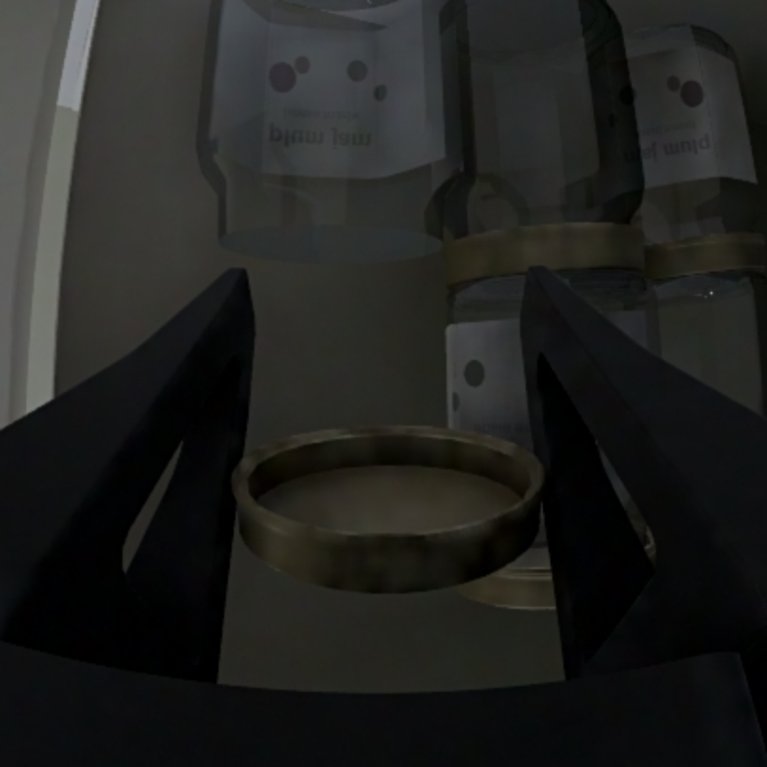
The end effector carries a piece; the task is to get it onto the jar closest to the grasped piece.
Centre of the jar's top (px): [330, 247]
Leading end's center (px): [388, 469]
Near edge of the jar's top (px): [325, 224]
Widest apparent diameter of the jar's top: 226 px
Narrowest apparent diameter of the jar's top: 39 px
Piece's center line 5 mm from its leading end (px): [389, 498]
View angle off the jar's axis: 80 degrees
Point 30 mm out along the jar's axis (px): [329, 412]
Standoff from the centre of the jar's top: 38.2 mm
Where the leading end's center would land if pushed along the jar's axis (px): [386, 231]
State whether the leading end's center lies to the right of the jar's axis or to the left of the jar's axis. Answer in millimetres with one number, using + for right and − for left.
9.6
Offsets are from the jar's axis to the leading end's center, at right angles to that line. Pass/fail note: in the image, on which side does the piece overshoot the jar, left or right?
Right
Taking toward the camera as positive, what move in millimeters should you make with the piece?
-15.5 mm
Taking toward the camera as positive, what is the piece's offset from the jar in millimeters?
15.5 mm
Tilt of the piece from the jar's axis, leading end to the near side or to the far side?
Near side
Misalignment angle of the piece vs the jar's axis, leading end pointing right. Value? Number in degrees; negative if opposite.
-1
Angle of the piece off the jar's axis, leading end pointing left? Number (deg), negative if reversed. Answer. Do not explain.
1
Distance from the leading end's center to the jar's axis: 18.2 mm
